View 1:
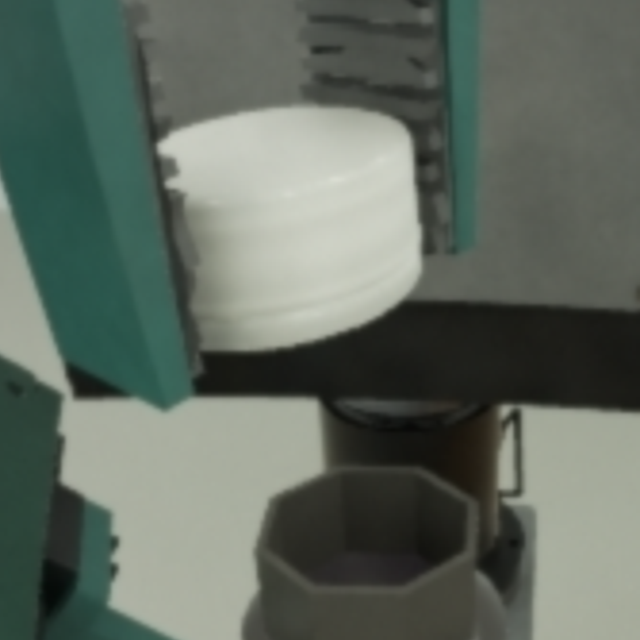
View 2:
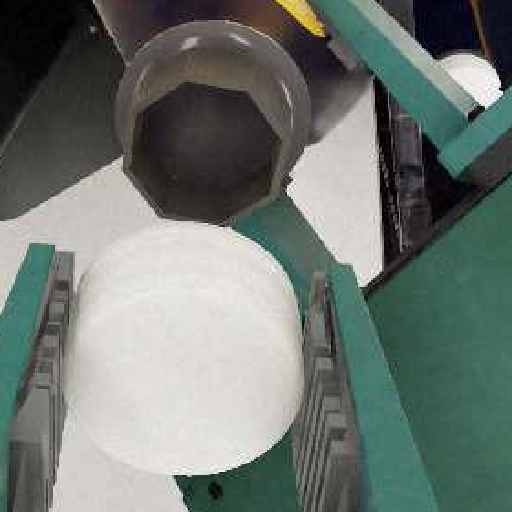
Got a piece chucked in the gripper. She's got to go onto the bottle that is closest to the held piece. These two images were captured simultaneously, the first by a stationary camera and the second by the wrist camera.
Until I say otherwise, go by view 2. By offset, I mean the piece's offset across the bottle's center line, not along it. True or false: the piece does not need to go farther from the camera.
True
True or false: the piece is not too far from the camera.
False
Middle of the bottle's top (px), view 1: [368, 522]
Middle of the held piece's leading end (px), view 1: [275, 283]
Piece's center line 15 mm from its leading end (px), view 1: [261, 173]
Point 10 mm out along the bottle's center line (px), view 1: [365, 459]
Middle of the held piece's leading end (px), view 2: [185, 317]
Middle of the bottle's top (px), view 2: [203, 155]
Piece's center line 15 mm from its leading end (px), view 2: [181, 374]
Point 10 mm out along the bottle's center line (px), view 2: [198, 179]
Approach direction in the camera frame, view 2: [0.14, -0.52, 0.84]
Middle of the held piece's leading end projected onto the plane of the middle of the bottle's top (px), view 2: [200, 225]
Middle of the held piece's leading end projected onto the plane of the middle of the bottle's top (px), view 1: [294, 485]
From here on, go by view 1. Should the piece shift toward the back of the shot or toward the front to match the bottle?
Toward the front
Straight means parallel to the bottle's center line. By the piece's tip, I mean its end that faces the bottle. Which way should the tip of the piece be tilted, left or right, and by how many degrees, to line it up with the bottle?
Left, 3 degrees
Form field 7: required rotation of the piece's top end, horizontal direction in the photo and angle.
Right, 3°
